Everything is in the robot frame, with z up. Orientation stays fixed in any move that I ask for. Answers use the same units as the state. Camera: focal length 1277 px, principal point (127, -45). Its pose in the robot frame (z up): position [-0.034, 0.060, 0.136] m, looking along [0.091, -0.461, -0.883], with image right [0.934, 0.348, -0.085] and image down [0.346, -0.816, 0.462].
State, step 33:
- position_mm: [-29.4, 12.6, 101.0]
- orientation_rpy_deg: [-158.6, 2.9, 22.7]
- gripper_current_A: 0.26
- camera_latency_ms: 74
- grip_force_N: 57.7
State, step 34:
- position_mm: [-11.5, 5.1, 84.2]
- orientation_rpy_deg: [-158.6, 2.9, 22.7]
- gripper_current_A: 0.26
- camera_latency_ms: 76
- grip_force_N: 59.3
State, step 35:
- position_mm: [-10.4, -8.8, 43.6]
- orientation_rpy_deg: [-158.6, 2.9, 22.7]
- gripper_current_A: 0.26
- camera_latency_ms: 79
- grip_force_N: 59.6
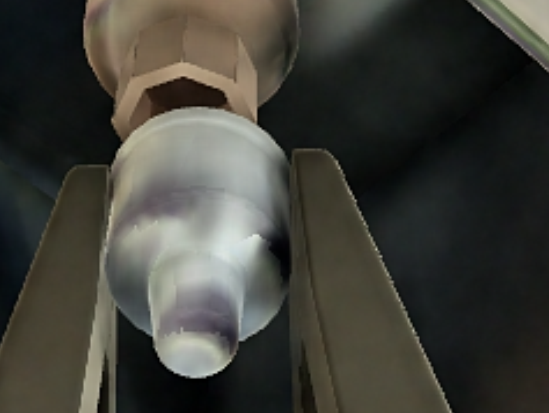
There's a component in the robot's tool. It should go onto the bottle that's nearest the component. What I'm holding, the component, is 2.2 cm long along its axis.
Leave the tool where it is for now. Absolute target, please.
[-10.4, -8.8, 43.6]
